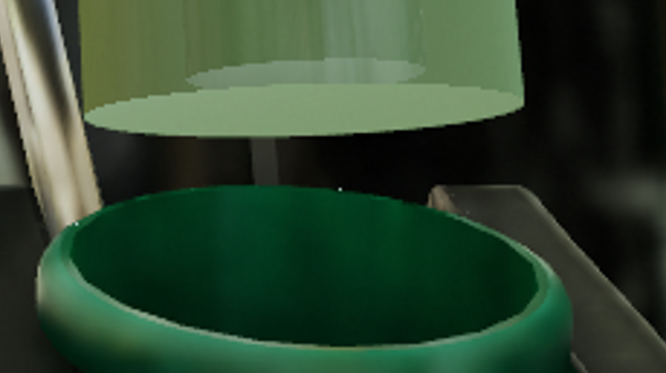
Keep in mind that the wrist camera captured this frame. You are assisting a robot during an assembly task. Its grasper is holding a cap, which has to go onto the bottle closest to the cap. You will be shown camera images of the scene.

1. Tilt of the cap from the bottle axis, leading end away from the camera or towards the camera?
Towards

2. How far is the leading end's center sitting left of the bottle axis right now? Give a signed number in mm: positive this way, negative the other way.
0.6

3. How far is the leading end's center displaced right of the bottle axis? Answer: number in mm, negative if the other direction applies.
-0.6

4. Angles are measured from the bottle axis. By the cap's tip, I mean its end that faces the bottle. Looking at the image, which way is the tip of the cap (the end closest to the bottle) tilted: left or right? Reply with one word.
right

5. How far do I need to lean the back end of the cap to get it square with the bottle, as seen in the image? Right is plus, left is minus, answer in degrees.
5°
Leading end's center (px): (300, 260)
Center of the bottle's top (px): (300, 112)
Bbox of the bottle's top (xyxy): [82, 83, 523, 136]
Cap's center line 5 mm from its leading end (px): (297, 340)
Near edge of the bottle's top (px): (298, 83)
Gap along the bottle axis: 8.2 mm
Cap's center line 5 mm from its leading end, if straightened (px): (305, 346)
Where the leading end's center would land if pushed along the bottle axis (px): (290, 122)
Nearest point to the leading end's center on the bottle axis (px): (309, 254)
